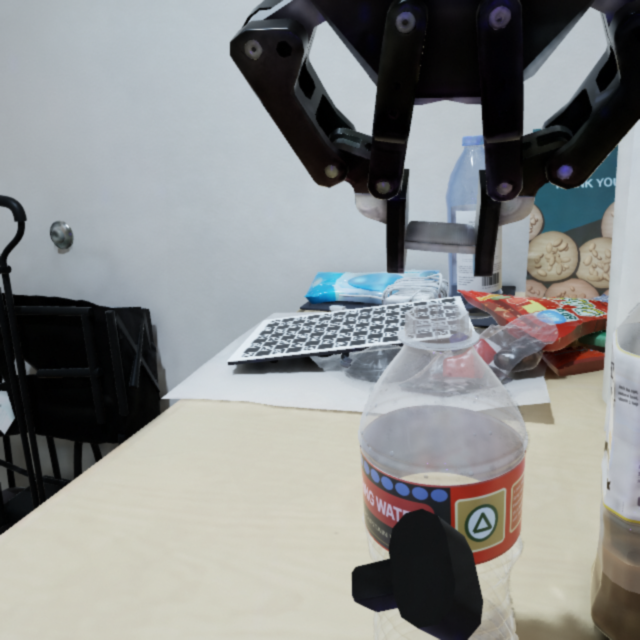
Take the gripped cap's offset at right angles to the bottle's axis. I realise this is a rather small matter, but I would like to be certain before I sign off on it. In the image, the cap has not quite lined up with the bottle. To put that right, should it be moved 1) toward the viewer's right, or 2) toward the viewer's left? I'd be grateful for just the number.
2
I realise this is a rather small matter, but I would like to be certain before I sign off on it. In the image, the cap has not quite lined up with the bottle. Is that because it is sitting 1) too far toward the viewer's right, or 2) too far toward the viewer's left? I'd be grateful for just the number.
1
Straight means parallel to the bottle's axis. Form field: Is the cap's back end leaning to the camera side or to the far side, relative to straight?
The back end leans 8° to the far side.
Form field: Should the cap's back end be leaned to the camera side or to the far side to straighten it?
The back end should be leaned 8° to the camera side.
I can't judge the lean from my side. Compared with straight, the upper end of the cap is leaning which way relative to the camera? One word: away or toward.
away
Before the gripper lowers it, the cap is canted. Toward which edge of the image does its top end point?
Right
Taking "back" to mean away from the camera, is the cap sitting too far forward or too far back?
too far back
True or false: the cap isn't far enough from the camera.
False
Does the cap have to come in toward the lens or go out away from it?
in
